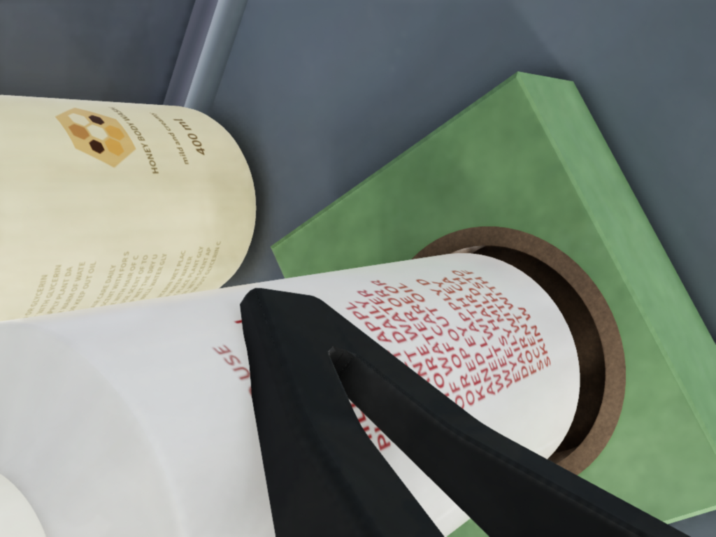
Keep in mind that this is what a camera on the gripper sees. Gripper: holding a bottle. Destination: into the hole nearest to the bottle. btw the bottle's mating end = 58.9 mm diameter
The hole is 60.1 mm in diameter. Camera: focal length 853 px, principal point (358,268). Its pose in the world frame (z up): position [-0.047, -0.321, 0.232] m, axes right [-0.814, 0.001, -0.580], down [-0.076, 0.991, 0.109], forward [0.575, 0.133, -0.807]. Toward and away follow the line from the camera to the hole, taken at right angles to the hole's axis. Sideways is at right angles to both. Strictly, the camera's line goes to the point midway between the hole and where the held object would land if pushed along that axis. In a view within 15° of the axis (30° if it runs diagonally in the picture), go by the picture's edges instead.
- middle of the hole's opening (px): (491,361)
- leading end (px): (469,367)
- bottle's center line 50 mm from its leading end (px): (365,410)
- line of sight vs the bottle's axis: 28°
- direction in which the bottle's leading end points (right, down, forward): [0.54, -0.08, 0.84]
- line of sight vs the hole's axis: 29°
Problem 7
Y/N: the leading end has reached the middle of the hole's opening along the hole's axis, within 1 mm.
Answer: no
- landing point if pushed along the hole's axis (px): (479,362)
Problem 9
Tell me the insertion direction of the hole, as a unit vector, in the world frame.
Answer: [0.00, 0.00, -1.00]
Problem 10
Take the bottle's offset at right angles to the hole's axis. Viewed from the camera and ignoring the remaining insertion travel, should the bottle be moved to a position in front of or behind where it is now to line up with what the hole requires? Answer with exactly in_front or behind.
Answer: in_front
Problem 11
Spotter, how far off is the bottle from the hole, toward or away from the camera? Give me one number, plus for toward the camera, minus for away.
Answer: -3 mm
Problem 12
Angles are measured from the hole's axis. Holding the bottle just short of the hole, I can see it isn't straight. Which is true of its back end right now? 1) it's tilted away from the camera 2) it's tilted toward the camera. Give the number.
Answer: 2
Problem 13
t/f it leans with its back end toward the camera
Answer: true
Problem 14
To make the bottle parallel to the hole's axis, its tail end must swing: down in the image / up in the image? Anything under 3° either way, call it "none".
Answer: none
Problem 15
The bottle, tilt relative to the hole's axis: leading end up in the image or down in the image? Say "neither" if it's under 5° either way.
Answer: neither
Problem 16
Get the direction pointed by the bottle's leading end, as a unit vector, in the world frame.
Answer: [0.05, 0.03, -1.00]
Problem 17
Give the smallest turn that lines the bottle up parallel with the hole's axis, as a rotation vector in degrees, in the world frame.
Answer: [-2, 3, 0]
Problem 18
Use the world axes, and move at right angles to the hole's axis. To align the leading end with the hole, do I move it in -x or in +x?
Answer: -x
